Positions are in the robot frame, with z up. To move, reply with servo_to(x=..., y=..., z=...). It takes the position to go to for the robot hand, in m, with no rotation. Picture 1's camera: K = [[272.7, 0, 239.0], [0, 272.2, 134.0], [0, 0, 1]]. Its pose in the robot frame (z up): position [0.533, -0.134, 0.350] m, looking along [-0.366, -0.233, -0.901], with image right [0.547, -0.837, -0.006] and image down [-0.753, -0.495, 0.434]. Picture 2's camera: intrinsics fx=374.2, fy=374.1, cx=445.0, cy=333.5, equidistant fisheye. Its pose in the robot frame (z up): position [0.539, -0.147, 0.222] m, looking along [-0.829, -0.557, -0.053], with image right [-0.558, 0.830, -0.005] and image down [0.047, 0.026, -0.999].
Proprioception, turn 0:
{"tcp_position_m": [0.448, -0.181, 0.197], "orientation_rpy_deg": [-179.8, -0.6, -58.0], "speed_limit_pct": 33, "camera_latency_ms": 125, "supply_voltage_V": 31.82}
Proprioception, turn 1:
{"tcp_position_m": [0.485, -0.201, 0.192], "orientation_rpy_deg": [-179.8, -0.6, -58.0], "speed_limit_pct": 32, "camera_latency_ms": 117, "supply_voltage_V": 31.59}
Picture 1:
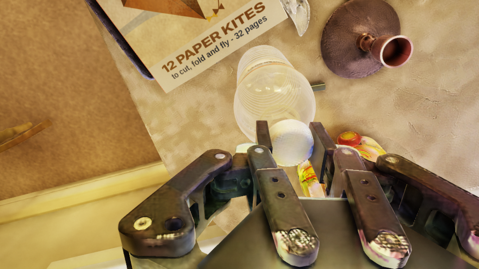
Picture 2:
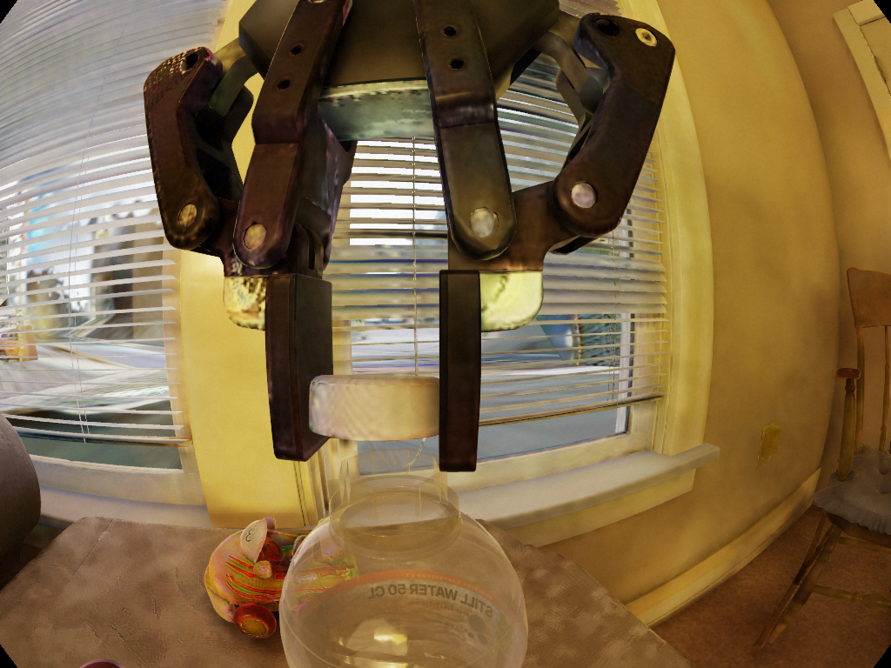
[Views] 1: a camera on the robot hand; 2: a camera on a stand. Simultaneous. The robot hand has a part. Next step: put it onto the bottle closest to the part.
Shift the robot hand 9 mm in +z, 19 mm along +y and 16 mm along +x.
servo_to(x=0.501, y=-0.182, z=0.201)
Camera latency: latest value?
117 ms
